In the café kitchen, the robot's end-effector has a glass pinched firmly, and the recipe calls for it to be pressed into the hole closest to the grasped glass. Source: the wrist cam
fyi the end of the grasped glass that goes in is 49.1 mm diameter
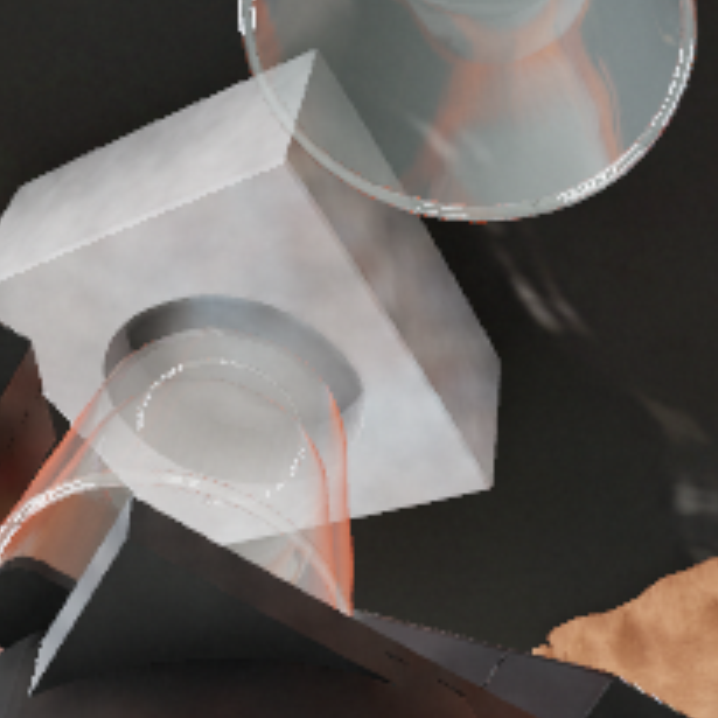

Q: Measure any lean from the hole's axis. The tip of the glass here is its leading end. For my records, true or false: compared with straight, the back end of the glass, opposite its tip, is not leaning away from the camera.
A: True
